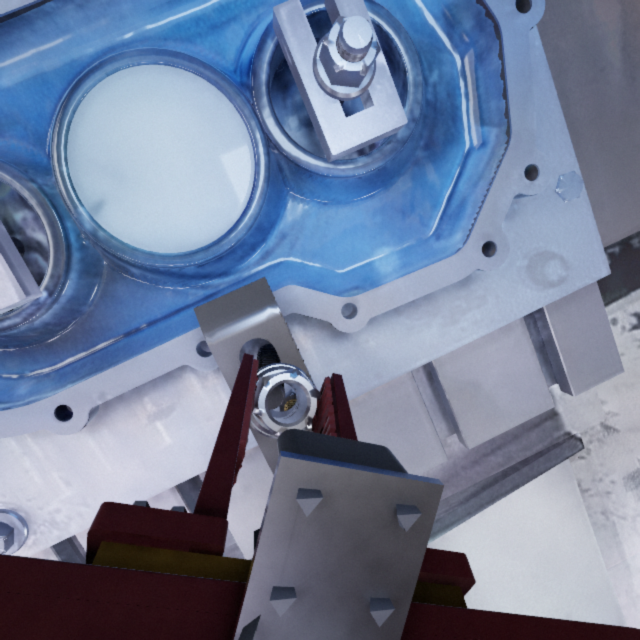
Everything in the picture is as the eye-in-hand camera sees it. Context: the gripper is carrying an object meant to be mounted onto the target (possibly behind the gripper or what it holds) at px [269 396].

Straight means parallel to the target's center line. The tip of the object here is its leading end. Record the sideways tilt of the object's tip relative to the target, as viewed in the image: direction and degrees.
Left, 7°
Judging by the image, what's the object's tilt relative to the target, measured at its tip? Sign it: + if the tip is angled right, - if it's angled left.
-7°
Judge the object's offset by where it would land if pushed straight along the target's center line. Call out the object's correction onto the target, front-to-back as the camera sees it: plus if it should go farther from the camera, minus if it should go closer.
+2 mm
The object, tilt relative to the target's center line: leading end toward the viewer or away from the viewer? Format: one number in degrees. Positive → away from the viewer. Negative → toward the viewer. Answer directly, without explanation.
16
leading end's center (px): [279, 399]
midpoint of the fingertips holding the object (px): [286, 386]
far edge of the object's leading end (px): [282, 437]
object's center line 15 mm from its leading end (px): [284, 401]
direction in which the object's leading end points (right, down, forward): [-0.23, 0.14, 0.96]
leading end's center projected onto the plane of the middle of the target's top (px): [278, 391]
